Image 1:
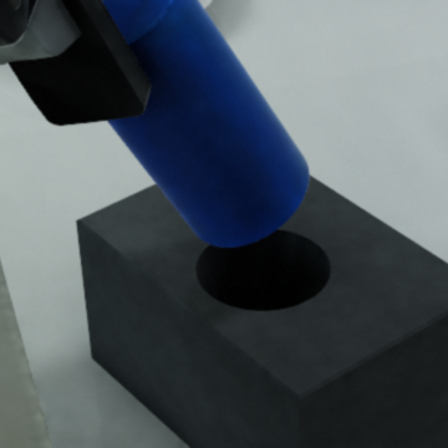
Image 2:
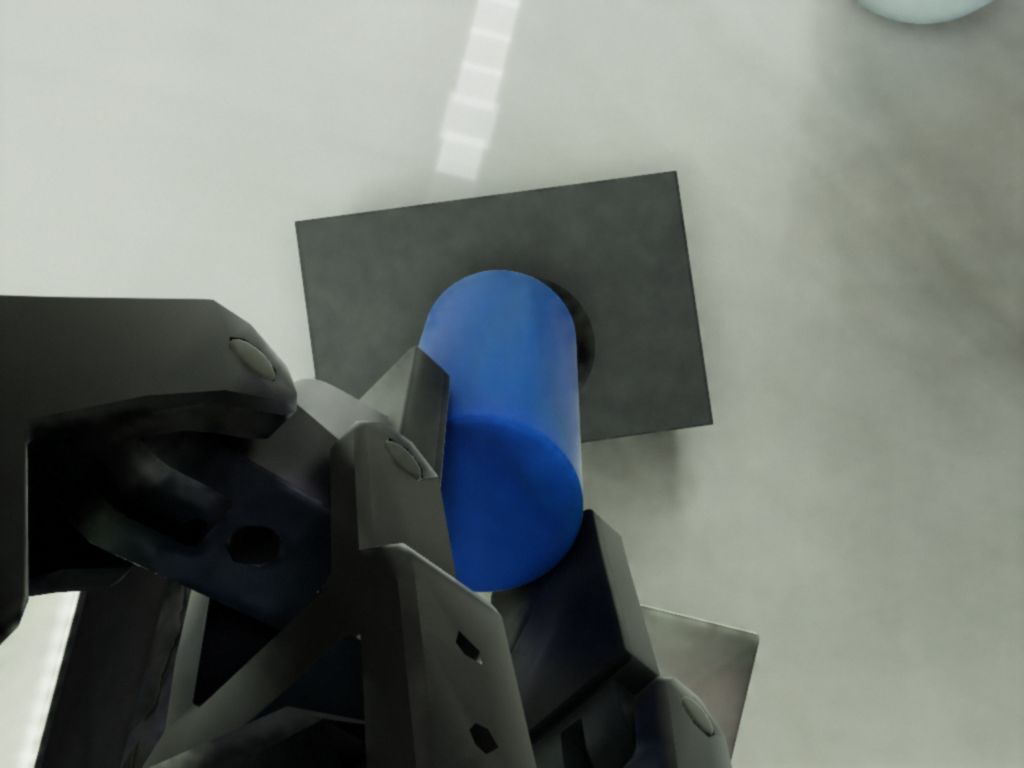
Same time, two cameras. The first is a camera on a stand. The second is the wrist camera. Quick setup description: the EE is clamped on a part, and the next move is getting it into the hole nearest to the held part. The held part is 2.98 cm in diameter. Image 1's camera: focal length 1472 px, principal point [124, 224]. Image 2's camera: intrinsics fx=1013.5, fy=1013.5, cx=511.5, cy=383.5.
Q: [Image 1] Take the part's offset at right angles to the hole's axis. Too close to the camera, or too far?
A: Too far.
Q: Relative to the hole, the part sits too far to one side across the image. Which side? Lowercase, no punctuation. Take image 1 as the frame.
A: left
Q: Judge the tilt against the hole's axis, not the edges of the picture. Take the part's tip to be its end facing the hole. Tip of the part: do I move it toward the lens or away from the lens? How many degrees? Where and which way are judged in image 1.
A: Toward the lens, 12°
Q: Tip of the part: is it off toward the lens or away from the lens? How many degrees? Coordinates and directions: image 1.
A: Away from the lens, 12°
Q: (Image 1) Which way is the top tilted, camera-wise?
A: Toward the camera.
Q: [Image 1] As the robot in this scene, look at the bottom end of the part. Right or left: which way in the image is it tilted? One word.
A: right
